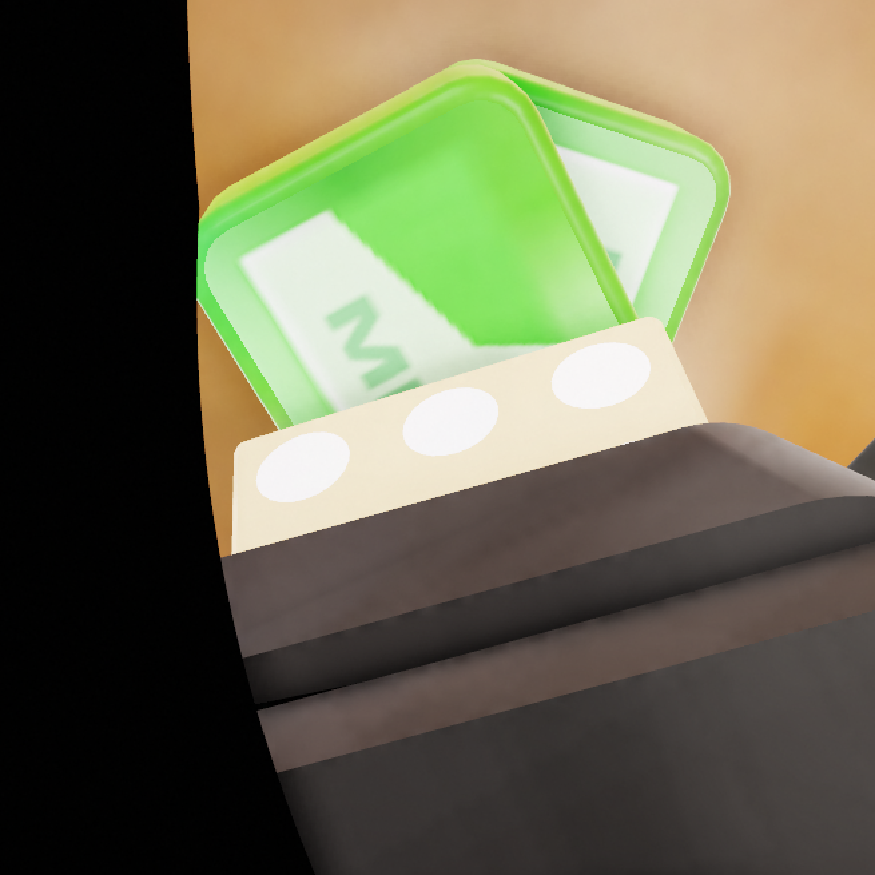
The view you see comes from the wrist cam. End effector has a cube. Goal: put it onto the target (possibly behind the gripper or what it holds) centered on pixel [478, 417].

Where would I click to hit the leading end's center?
[497, 525]
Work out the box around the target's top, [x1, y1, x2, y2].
[162, 58, 754, 711]
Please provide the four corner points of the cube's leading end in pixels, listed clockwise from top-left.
[231, 439], [656, 307], [719, 596], [371, 698]
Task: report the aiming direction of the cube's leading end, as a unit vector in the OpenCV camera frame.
[-0.13, -0.61, 0.78]
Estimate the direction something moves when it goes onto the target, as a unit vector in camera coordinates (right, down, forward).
[-0.07, -0.35, 0.94]
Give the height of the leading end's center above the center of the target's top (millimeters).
10.8 mm
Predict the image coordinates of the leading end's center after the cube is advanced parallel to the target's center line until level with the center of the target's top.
[490, 492]
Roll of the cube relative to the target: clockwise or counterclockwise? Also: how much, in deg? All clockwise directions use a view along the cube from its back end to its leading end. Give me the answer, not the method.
clockwise, 10 degrees
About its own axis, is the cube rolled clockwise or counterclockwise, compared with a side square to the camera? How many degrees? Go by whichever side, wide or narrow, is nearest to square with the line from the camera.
counterclockwise, 6 degrees
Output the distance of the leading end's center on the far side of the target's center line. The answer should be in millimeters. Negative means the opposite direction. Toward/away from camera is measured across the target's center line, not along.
+11.7
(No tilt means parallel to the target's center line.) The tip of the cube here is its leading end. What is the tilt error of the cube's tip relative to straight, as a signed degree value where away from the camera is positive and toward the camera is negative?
-18°
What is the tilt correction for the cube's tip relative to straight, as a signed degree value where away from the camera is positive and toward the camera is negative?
+18°
